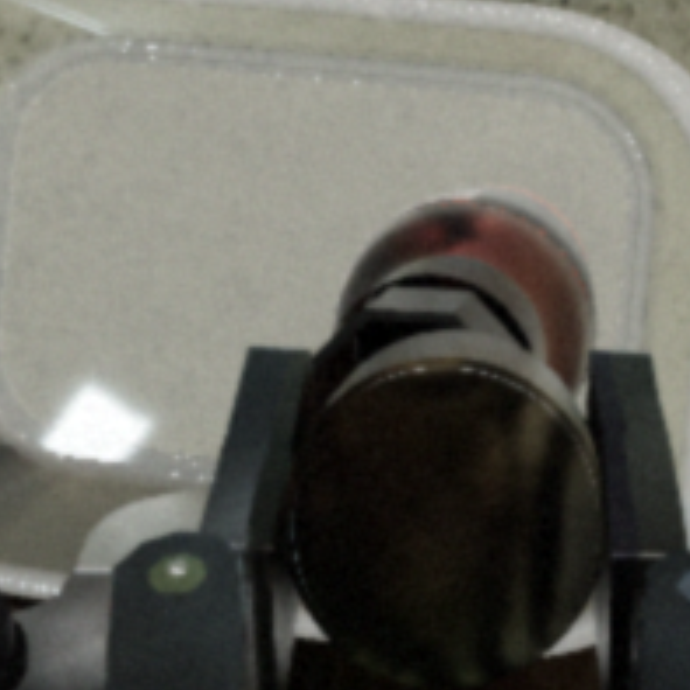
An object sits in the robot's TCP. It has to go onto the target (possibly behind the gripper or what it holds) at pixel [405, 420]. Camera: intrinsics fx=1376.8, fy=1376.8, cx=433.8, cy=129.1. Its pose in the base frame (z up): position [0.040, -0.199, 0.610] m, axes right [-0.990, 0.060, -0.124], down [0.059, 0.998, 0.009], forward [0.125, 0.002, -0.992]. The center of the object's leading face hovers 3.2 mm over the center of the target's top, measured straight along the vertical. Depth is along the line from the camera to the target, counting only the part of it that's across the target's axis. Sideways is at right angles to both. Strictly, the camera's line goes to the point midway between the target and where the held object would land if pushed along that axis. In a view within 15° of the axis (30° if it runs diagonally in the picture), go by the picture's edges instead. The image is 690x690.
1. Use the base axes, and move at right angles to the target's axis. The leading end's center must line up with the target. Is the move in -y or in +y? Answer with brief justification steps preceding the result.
Move right ≈ -8.1 mm, along [-0.85, 0.52, 0.00]
Move away from the camera ≈ -1.9 mm, along [0.52, 0.85, 0.00]
y: -8.1 × 0.52 + -1.9 × 0.85 = -5.8 mm
Final answer: -y

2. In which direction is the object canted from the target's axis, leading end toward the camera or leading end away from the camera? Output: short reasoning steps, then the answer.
If it were straight, the object would be seen about 16° from end-on
It's seen about 12° from end-on
Its back end leans 16 - 12 = 4° toward the camera, so its leading end points away from the camera
Final answer: away

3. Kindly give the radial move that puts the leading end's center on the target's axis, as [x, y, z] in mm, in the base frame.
[5.9, -5.8, 0.0]

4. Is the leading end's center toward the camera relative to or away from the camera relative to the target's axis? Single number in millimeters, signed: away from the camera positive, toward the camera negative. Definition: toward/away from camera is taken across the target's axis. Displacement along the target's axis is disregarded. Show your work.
Leading end at (452, 473), target at (405, 420)
Gap along the axis ≈ 3.2 mm
Pushed straight on, it lands at (455, 466)
Its miss has a component of 15.2 px away from the camera
Scale that way ≈ 8.05 px/mm
Offset = 15.2 / 8.05 = 1.9 mm
Final answer: 1.9

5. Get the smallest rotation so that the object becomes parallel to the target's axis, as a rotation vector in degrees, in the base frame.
[-2, 5, 0]

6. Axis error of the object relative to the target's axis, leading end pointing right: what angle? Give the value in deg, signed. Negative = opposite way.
-3

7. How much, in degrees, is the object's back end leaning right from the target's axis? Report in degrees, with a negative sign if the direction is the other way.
3

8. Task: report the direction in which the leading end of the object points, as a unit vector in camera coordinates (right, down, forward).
[0.04, 0.03, 1.00]

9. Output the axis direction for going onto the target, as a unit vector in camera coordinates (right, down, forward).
[0.12, -0.01, 0.99]
